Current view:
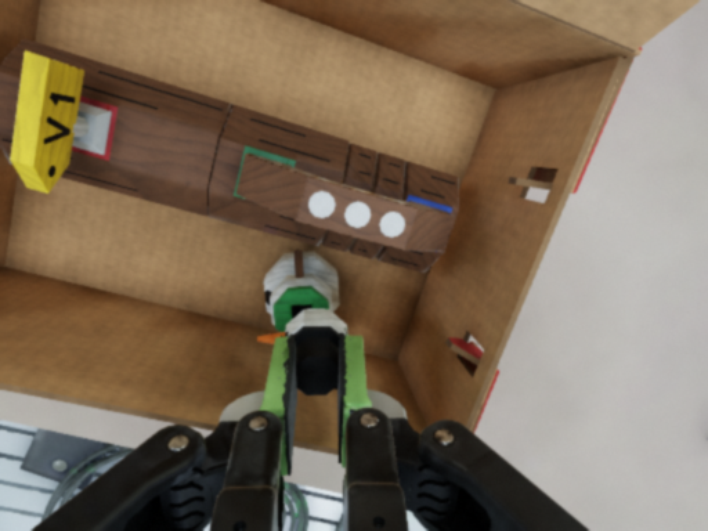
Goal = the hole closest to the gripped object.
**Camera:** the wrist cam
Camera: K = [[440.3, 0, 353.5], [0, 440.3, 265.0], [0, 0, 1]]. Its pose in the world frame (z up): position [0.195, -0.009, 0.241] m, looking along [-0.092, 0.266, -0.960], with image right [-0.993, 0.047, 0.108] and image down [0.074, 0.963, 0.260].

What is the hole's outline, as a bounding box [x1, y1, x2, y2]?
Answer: [289, 303, 314, 326]
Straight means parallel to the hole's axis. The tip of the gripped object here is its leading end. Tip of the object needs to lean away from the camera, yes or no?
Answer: Yes
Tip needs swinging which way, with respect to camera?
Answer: Away from the camera.
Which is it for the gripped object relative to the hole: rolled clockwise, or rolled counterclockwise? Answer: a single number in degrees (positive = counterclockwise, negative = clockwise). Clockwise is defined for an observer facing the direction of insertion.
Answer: -5
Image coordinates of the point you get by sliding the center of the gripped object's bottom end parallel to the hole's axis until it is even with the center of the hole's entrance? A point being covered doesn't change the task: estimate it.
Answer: (315, 308)
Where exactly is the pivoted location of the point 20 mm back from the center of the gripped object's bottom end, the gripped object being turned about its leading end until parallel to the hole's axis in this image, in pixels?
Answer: (317, 331)
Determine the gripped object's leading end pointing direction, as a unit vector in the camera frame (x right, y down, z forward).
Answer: [-0.08, -0.42, 0.91]
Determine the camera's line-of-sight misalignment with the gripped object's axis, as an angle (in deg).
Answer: 31 deg
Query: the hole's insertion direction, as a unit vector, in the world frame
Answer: [0.00, 0.00, -1.00]
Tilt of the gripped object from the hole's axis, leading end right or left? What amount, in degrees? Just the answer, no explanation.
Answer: Right, 1 deg
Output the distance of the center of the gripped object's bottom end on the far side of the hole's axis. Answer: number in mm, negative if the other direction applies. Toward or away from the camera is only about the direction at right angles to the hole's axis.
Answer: -3.2
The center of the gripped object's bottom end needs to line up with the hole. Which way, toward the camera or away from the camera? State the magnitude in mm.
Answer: Away, 3.2 mm
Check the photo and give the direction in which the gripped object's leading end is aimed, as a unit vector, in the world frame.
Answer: [-0.03, -0.16, -0.99]
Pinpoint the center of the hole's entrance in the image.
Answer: (301, 315)
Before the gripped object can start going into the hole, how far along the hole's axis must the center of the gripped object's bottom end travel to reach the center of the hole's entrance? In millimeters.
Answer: 6.5 mm
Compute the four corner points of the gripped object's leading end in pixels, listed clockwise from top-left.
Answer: (308, 306), (323, 306), (323, 320), (308, 320)
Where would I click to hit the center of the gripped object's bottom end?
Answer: (316, 313)
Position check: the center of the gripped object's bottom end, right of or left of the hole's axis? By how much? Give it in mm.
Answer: Right, 6.3 mm
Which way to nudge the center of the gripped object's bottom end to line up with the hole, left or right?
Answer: Left
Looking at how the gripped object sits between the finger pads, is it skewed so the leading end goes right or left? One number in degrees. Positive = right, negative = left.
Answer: -2
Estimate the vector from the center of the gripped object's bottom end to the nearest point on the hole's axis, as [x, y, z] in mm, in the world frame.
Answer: [6.4, 2.9, 0.0]
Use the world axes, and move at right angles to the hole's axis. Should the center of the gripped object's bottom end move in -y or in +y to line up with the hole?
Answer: +y
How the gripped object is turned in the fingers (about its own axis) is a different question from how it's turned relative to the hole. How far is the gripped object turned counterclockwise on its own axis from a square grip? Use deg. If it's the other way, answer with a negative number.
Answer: -1
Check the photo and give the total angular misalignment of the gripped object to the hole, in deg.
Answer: 10 deg
